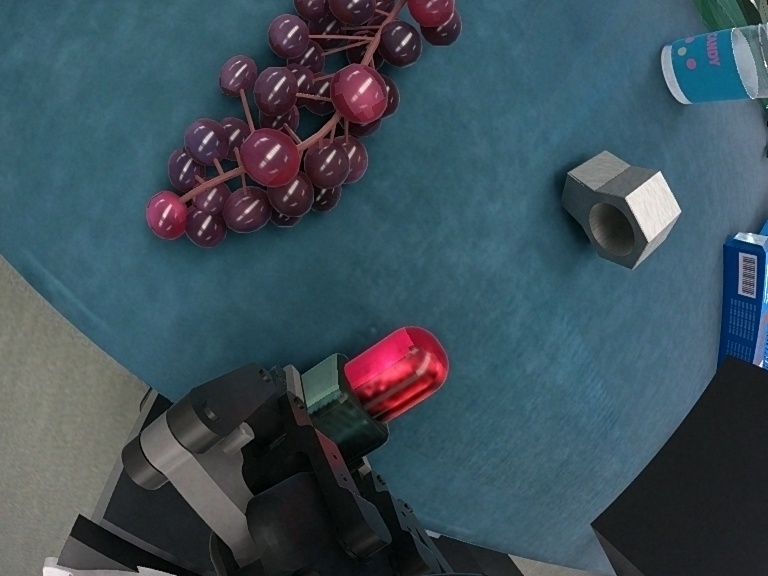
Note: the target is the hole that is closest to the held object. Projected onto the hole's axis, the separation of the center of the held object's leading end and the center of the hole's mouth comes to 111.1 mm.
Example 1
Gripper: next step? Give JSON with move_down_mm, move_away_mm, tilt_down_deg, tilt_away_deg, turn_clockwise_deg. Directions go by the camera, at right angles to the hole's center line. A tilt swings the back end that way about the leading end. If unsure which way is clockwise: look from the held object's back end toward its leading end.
{"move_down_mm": 3.2, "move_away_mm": 2.4, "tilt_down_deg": -1, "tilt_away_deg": -12, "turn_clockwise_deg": 0}
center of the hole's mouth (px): (611, 230)
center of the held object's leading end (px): (440, 344)
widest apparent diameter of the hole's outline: 59 px
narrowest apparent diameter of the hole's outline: 37 px
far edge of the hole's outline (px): (597, 240)
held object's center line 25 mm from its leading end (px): (391, 377)
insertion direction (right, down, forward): [0.85, -0.51, 0.14]
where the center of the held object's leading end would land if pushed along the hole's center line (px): (610, 223)
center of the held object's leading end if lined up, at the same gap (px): (443, 351)
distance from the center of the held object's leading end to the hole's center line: 4.0 mm
